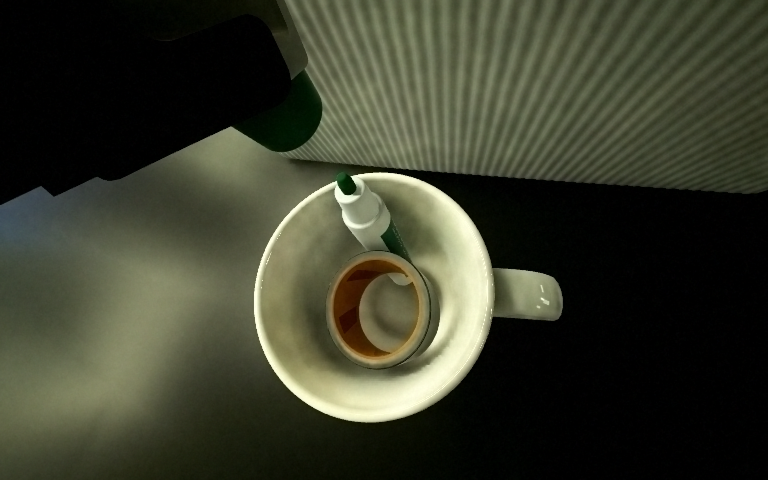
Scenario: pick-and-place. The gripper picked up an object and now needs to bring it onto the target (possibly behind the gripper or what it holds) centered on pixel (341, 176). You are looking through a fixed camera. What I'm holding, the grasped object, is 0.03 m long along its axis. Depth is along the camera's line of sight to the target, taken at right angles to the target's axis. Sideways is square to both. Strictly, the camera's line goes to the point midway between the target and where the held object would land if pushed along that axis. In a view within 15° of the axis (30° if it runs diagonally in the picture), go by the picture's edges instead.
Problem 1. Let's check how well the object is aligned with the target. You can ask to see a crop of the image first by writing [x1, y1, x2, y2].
[240, 60, 380, 200]
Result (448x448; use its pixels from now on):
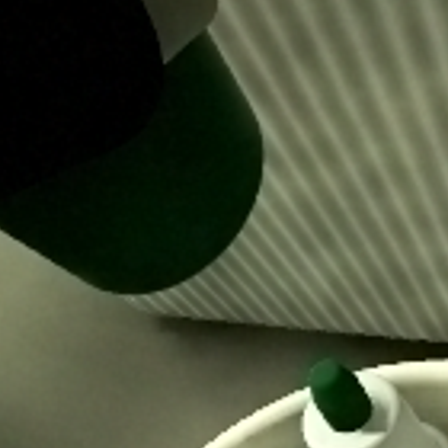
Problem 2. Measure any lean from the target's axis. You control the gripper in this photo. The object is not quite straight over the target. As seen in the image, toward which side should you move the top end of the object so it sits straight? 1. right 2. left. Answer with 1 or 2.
1
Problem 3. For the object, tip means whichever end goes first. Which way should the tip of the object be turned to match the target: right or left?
Left
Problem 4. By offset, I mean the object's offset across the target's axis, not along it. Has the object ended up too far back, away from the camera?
Yes
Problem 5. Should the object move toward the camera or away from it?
toward
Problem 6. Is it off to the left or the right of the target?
left
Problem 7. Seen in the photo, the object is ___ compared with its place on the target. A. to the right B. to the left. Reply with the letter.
B
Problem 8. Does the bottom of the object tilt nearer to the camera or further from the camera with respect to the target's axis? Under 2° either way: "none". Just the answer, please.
further
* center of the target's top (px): (324, 373)
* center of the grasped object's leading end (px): (157, 185)
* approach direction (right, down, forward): [0.22, 0.29, 0.93]
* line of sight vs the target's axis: 38°
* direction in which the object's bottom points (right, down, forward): [0.25, 0.16, 0.96]
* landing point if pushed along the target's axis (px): (301, 371)
